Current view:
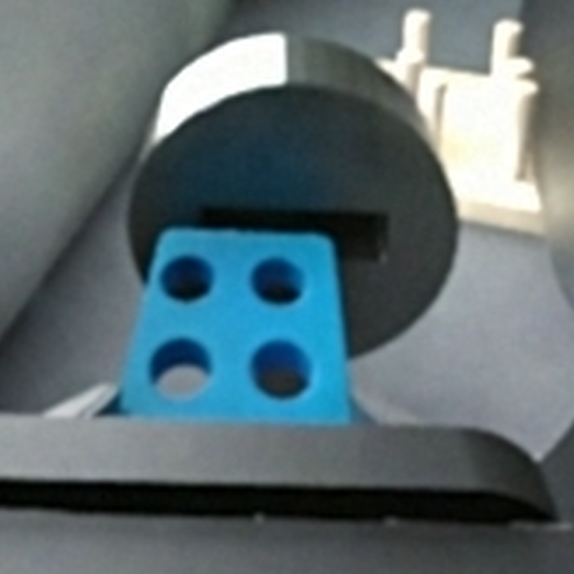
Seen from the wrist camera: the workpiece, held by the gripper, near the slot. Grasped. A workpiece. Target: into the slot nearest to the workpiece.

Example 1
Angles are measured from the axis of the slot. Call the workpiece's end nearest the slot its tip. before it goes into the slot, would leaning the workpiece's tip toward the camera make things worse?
yes

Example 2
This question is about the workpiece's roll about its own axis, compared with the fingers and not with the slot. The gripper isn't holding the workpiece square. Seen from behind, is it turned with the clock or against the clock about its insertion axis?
It's turned against the clock.

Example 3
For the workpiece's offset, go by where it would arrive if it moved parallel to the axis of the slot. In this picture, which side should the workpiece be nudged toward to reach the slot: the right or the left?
It should be nudged toward the right.

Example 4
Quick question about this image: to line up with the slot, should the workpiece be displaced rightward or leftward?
It should be displaced rightward.

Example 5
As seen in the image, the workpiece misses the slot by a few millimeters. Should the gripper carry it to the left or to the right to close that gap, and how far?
To the right, 11 mm
